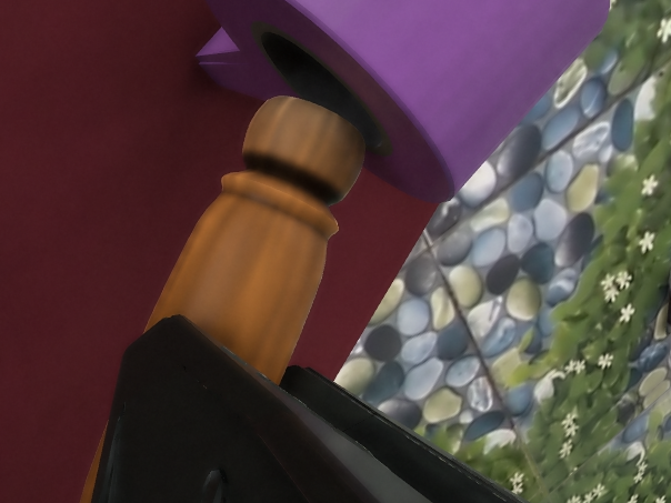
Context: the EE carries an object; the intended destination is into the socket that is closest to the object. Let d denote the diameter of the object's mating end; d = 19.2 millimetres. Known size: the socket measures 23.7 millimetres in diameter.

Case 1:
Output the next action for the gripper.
Tilt the object's back end 17° to the left and 7° further from the camera, pivoting on its leading end. Move the object 2.4 mm to the left and 4.7 mm nearer to the camera. Then slide it straight in.

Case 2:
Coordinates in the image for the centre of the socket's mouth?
(321,91)

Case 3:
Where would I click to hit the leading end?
(318,119)

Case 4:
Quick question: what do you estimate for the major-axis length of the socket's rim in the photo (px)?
164

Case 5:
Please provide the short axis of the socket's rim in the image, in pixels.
37

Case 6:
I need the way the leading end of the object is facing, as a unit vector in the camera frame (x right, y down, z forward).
[0.40, -0.91, 0.11]

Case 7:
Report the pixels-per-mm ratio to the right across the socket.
6.8

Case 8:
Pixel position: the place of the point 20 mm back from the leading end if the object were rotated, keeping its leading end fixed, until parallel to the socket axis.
(231,215)

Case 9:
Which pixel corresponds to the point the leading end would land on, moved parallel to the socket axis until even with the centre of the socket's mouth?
(328,107)
